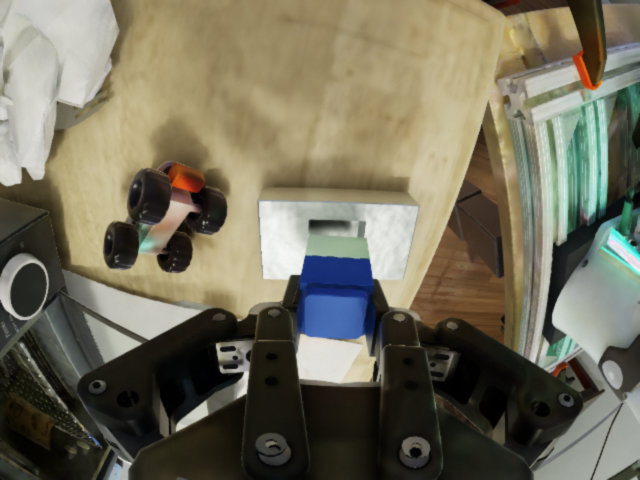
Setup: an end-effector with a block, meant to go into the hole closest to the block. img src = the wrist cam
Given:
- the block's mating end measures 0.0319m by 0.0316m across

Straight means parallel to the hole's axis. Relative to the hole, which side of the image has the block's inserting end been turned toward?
Right

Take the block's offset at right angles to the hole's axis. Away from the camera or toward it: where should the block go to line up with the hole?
Toward it

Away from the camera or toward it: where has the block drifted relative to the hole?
Away from it

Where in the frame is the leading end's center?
[336, 260]

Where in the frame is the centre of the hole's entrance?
[335, 245]

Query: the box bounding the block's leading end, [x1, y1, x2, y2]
[308, 234, 367, 283]

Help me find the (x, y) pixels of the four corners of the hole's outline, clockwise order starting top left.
[308, 219], [366, 220], [359, 268], [307, 268]

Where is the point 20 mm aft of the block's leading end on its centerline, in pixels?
[336, 282]

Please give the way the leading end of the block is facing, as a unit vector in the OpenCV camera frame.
[0.05, -0.50, 0.87]

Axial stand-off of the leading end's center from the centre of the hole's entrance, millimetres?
11.3 mm

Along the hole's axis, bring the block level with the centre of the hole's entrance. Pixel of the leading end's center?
[334, 249]
